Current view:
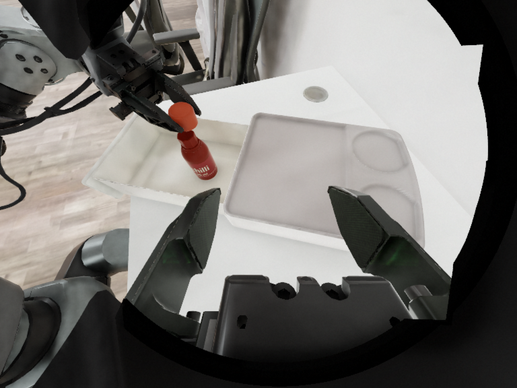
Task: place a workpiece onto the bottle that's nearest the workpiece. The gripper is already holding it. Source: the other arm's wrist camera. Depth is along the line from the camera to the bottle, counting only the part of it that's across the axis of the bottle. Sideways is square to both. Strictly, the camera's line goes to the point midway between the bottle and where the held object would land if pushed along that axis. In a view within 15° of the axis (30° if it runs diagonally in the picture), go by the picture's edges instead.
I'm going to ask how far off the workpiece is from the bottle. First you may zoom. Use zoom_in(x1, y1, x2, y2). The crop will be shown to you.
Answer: zoom_in(140, 80, 240, 180)
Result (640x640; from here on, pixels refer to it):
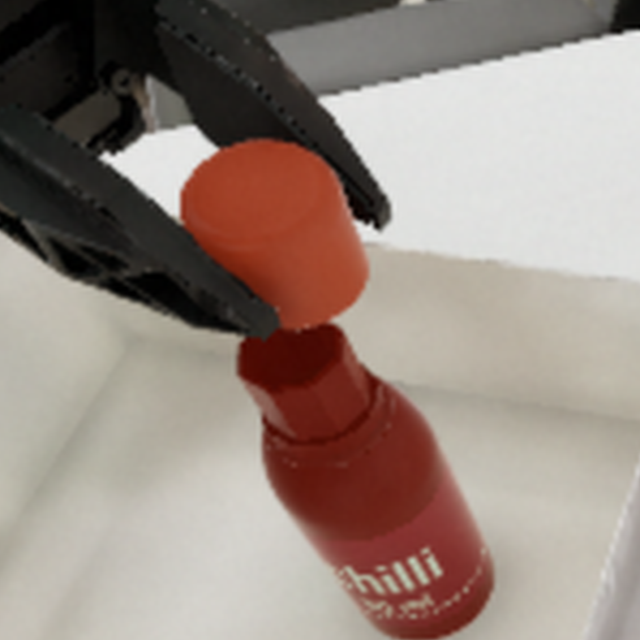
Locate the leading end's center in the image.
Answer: (296, 274)
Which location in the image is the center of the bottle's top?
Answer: (290, 351)
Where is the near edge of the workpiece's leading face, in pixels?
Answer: (324, 324)
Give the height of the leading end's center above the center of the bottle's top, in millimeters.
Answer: 16.8 mm
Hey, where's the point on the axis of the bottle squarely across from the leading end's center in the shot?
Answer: (253, 289)
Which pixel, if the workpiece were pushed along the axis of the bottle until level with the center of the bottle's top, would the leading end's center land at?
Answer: (330, 337)
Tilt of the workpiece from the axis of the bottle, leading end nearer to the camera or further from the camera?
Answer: further
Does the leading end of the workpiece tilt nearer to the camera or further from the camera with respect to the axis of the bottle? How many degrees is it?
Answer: further, 4.5 degrees
